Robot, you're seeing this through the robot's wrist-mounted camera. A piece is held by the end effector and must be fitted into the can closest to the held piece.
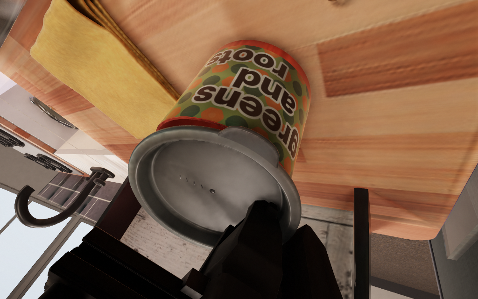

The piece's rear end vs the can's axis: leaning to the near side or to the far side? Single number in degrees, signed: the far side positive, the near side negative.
-21

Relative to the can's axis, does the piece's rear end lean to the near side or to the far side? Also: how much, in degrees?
Near side, 21°

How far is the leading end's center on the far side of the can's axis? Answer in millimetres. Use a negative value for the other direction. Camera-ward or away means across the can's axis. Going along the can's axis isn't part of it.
-5

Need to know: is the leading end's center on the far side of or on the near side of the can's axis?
Near side

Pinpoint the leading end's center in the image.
(214, 192)

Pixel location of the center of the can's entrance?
(219, 168)

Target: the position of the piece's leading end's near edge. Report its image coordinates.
(239, 141)

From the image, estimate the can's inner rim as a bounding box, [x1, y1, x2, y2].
[158, 119, 287, 200]

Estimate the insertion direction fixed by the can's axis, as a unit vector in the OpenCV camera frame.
[0.35, -0.78, 0.52]

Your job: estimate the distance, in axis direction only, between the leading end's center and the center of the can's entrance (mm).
13 mm

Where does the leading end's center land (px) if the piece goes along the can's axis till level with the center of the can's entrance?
(227, 166)

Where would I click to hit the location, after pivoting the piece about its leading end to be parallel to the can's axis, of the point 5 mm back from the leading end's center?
(209, 204)
